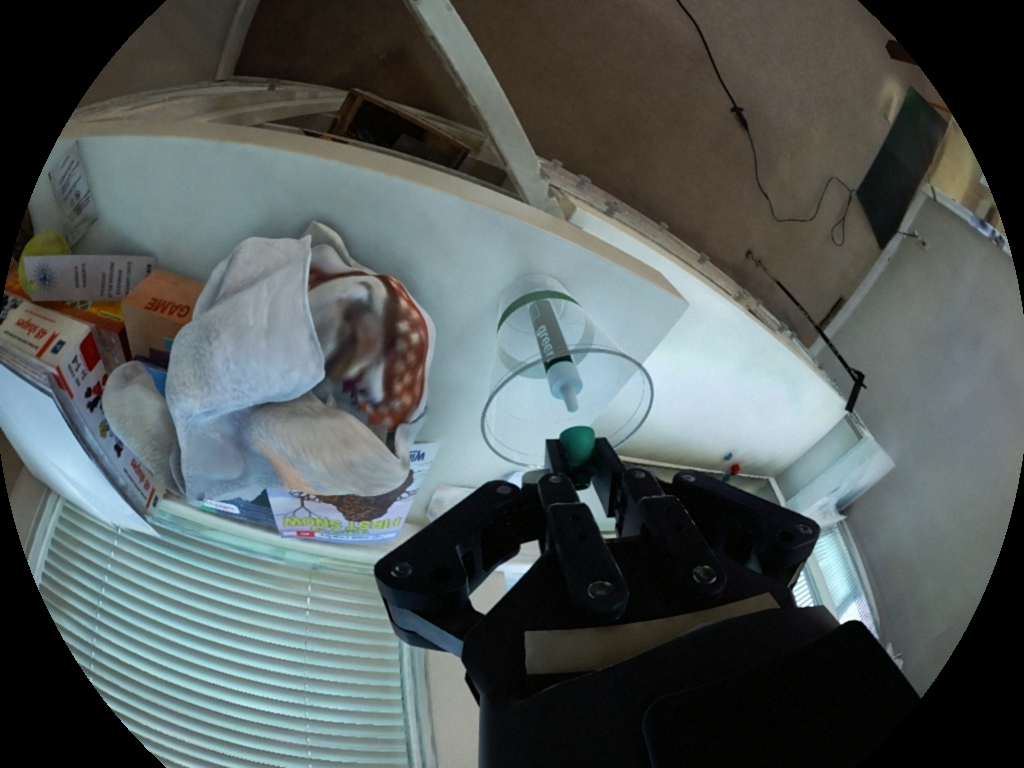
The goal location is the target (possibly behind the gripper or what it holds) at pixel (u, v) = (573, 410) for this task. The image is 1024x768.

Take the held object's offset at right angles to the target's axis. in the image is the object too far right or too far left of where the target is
too far left
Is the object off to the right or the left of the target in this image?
The left
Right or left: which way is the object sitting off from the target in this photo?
left
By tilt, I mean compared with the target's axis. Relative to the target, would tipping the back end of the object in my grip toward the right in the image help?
Yes
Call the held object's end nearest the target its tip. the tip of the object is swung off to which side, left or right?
right
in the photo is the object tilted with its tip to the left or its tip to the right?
right
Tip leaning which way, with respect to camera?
Toward the camera.
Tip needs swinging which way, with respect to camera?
Away from the camera.
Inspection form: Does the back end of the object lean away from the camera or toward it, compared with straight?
The back end leans 7° away from the camera.
